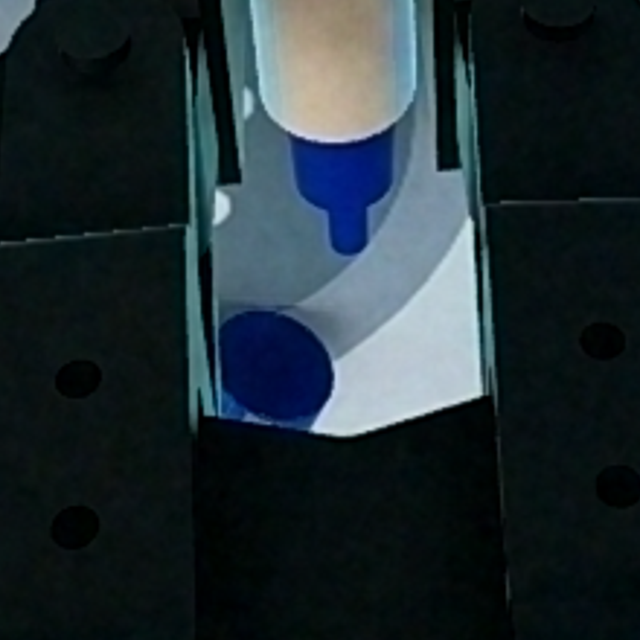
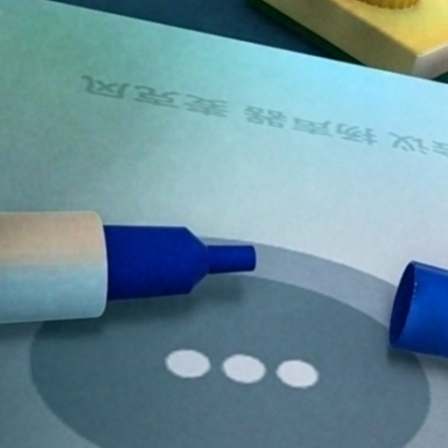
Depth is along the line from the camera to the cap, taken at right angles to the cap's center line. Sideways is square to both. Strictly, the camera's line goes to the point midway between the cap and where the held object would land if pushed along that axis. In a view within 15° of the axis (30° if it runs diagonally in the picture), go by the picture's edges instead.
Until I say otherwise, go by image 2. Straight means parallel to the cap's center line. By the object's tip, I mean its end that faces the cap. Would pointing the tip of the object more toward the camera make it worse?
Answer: No

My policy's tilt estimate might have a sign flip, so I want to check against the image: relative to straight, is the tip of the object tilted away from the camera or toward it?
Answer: The tip is tilted away from the camera.

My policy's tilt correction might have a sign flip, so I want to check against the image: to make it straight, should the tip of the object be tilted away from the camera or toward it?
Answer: The tip should be tilted toward the camera.

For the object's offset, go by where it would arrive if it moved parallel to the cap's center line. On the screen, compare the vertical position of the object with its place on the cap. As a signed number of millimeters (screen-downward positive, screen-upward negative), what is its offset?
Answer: -1.5 mm

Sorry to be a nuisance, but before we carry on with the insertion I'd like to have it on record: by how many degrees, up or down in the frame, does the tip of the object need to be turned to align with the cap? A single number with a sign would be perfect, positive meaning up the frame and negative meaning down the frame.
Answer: -15°

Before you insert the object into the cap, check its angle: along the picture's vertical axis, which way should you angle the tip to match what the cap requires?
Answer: Down

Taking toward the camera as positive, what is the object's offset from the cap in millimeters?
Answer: 1.3 mm

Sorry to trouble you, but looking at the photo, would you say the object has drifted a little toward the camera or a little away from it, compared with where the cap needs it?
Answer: toward
